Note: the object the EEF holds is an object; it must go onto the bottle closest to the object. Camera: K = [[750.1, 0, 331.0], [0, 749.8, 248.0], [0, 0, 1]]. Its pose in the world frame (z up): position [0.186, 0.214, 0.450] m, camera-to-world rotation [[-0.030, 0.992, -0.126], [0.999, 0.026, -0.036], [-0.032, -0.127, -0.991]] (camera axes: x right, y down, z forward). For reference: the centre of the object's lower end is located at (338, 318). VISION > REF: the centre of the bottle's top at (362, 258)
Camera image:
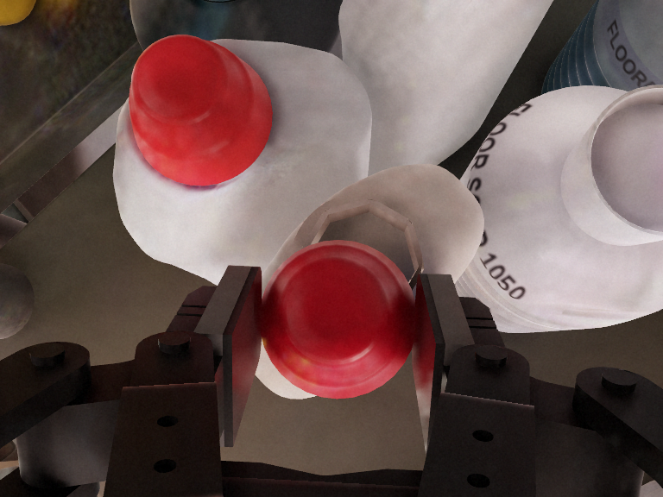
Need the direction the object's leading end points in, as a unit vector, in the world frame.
[0.01, 0.01, -1.00]
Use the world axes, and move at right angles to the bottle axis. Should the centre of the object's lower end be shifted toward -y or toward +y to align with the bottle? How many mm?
+y, 5.0 mm
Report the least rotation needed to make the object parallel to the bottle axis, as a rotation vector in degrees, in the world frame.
[0, 1, 0]
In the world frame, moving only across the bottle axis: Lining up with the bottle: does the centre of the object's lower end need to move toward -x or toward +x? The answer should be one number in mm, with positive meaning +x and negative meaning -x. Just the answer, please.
-13.8
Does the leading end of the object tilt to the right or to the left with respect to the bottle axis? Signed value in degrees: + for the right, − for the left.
0.5
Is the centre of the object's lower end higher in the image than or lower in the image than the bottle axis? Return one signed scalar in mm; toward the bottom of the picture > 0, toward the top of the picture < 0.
13.6
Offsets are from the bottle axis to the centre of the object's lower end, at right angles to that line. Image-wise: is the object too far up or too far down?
Too far down
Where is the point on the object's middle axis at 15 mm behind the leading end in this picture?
(335, 315)
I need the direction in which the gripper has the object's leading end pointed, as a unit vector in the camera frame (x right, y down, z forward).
[0.04, 0.14, 0.99]
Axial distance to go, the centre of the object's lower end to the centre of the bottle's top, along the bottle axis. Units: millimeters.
Can't tell exactly from nearly end-on: about 0 to 8 mm. A look from the side would settle it.
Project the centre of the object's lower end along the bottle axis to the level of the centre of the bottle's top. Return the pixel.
(338, 318)
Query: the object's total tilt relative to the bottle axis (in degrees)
0.8 degrees
